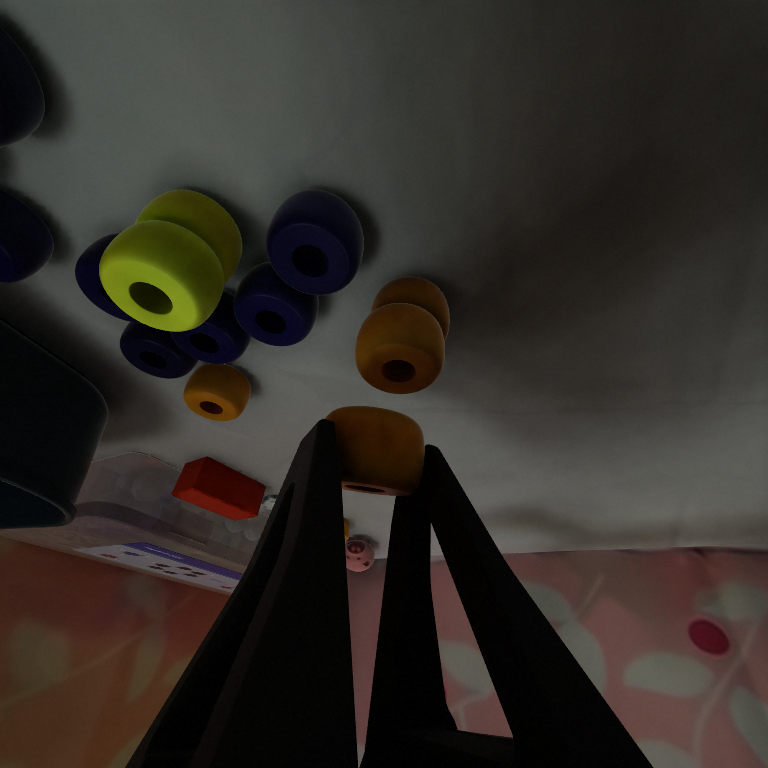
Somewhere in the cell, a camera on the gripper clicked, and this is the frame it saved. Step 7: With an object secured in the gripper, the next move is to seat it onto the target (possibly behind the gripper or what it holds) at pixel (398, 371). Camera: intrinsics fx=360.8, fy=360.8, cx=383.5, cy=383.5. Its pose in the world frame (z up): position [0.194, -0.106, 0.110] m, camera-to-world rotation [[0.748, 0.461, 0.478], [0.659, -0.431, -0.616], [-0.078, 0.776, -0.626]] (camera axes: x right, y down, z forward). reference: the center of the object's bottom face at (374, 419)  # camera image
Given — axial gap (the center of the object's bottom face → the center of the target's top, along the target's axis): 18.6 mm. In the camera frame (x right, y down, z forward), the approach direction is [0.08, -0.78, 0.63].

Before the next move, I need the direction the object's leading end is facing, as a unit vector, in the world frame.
[-0.15, 0.25, -0.96]
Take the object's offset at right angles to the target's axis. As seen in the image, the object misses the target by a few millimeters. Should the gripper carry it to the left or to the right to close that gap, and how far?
To the right, 5.6 mm
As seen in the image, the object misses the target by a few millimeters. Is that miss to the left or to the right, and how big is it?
To the left, 5.6 mm
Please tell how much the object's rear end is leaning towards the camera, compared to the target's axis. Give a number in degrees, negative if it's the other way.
-17
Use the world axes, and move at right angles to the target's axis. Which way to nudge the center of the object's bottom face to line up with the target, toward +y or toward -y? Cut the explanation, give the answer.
+y
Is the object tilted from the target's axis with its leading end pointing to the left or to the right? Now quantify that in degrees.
Right, 2 deg
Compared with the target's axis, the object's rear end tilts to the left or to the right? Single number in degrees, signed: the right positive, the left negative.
-2
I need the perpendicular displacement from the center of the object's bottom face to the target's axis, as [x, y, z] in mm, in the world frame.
[4.7, 3.1, 0.0]
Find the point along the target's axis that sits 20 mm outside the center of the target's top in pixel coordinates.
(394, 427)
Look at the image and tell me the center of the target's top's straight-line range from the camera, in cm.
11.1 cm
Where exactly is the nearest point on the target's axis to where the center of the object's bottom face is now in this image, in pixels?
(394, 422)
